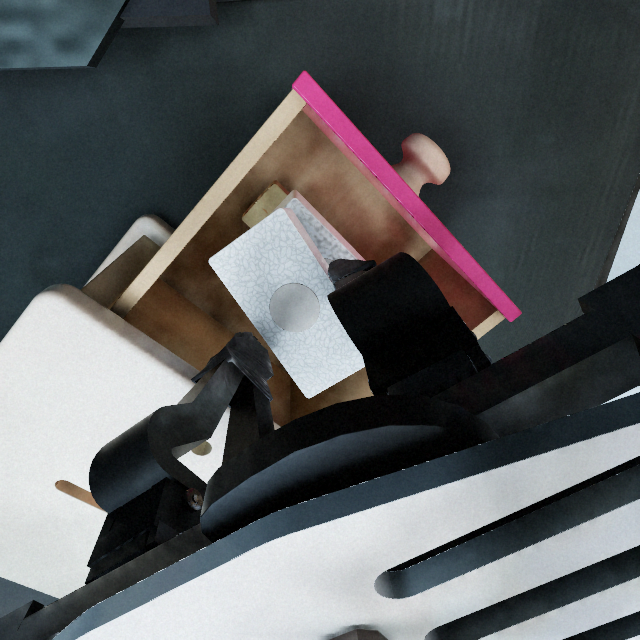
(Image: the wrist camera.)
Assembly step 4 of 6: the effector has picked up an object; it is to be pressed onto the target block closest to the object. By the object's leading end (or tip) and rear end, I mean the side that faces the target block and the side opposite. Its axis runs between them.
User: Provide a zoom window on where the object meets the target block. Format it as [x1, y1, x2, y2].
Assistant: [70, 160, 440, 530]
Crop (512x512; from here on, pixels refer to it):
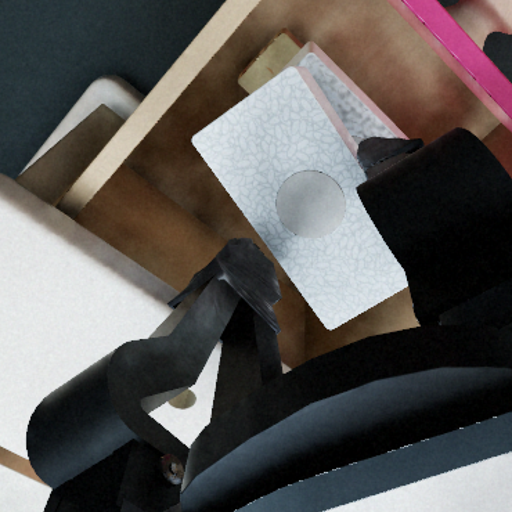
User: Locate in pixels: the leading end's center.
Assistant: (320, 191)
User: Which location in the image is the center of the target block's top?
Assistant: (349, 166)
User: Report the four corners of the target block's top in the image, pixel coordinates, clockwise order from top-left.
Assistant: (310, 49), (457, 196), (381, 262), (231, 132)
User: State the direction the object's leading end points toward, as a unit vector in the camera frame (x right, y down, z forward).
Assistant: [0.08, -0.26, 0.96]
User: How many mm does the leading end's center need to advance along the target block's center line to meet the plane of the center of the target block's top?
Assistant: 9.3 mm
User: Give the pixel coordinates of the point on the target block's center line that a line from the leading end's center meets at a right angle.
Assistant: (351, 177)
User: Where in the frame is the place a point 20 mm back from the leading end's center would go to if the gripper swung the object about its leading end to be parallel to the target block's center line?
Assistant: (321, 219)
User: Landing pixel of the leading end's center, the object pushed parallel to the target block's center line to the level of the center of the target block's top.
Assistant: (319, 180)
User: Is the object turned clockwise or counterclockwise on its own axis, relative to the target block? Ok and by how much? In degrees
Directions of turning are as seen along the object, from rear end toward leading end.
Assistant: Clockwise, 10.8 degrees
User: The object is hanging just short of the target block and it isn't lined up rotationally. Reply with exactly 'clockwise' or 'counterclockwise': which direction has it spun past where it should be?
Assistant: clockwise
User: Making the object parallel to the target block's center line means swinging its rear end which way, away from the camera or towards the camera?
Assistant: Away
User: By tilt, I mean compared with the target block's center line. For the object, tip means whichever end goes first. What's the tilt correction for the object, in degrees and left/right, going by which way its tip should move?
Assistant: 6.8° left
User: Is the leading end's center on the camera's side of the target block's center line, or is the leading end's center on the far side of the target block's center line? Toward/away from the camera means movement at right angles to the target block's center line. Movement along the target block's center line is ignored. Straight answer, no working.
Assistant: Far side
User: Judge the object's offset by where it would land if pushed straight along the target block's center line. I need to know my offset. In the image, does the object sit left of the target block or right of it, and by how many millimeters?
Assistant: Left of it, 10.4 mm
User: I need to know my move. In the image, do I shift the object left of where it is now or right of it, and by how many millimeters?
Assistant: Right of it, 10.4 mm
